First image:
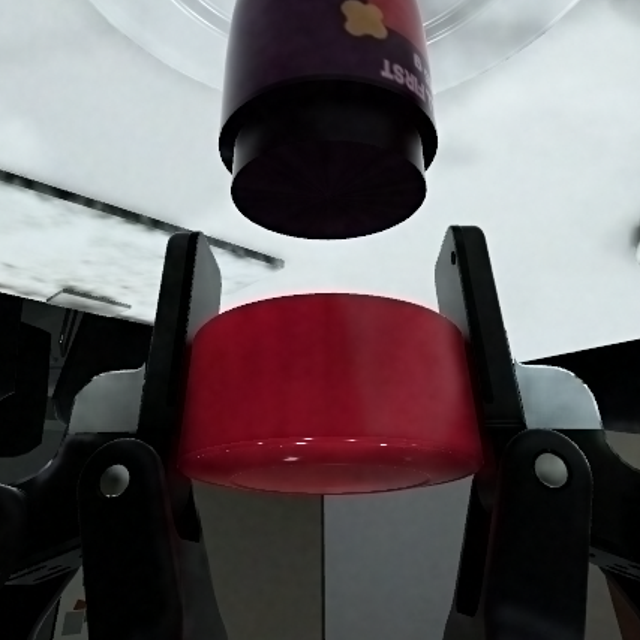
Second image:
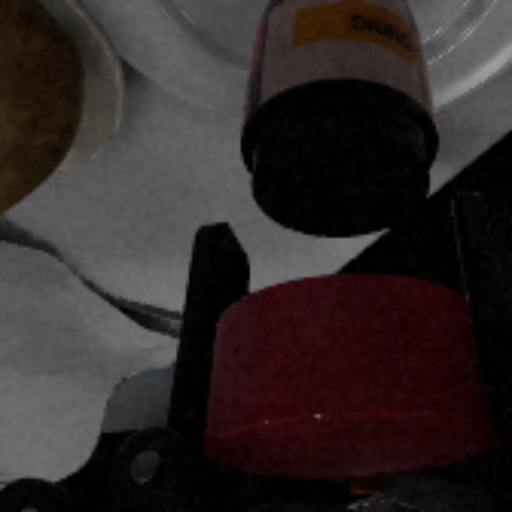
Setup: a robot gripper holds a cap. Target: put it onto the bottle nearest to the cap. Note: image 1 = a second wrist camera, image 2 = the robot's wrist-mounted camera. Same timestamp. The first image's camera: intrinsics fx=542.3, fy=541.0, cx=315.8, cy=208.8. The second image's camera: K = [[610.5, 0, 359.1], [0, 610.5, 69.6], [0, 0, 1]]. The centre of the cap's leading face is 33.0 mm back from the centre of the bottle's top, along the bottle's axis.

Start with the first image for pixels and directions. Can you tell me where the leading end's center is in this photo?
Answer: [327, 349]
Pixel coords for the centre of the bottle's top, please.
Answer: [328, 197]
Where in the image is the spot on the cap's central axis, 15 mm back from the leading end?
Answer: [329, 434]
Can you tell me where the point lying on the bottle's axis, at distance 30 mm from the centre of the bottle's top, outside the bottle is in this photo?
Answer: [330, 333]
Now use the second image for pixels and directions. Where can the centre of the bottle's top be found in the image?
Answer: [341, 189]
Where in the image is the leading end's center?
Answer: [347, 326]
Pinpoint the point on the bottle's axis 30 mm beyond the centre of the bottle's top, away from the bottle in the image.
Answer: [344, 312]
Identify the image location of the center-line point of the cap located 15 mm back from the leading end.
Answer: [349, 412]
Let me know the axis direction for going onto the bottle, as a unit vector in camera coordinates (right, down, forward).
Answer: [-0.04, -0.68, 0.73]
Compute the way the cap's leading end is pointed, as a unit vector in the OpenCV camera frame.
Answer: [-0.05, -0.74, 0.67]
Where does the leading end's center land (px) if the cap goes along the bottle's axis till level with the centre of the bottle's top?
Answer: [343, 188]
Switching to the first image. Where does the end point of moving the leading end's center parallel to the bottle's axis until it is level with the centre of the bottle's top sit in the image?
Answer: [325, 198]
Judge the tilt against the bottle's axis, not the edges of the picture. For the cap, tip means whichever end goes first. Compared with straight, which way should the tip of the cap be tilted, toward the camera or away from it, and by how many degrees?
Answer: Toward the camera, 5°
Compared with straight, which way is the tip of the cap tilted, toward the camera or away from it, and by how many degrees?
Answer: Away from the camera, 5°
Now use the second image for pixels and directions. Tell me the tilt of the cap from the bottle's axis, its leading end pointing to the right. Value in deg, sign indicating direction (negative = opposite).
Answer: 0
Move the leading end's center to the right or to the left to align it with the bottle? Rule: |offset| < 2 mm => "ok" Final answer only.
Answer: ok
